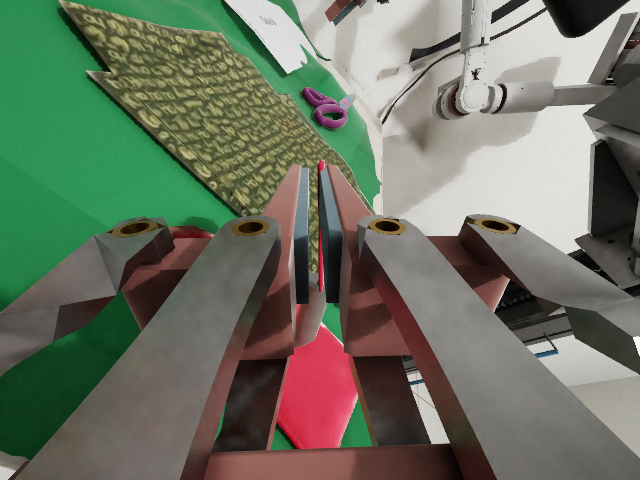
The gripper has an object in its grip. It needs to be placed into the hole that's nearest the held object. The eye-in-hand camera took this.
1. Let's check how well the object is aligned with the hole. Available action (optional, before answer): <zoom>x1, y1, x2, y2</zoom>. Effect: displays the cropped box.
<zoom>270, 220, 370, 320</zoom>
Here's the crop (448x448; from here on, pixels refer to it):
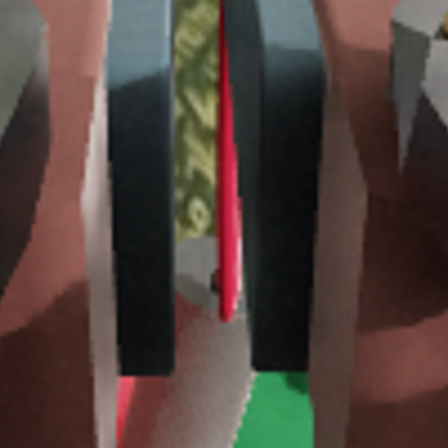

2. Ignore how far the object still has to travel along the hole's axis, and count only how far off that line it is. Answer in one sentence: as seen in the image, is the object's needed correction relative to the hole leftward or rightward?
Its needed correction is leftward.

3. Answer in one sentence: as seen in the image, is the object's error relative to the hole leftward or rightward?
Its error is rightward.

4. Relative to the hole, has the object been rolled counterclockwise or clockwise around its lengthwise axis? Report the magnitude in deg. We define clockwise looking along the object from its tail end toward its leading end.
Unclear from this view: somewhere between 11 deg clockwise and 17 deg counterclockwise. I'd look again from closer, or from another side.

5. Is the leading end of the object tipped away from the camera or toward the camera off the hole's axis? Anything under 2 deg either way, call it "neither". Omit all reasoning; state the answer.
Toward

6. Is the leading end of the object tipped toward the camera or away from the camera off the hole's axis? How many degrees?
Toward, 4 deg

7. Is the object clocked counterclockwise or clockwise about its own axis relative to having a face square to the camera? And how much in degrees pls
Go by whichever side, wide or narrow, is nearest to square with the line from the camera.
Unclear from this view: probably between 17 deg clockwise and 11 deg counterclockwise. I'd look again from closer, or from another side.

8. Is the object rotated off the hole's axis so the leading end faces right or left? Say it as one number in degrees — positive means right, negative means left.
13

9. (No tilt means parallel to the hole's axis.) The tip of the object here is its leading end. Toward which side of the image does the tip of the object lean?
Right

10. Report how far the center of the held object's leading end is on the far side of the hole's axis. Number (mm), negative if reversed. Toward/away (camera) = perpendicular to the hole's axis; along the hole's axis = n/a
-7.9

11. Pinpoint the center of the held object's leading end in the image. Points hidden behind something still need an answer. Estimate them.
(229, 308)

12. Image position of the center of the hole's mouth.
(223, 273)

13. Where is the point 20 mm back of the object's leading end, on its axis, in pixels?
(230, 150)

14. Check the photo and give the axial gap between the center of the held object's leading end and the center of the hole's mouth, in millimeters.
1.7 mm

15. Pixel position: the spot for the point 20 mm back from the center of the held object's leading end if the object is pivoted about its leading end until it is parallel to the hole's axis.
(272, 164)

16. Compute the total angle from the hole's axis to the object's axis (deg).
14 deg
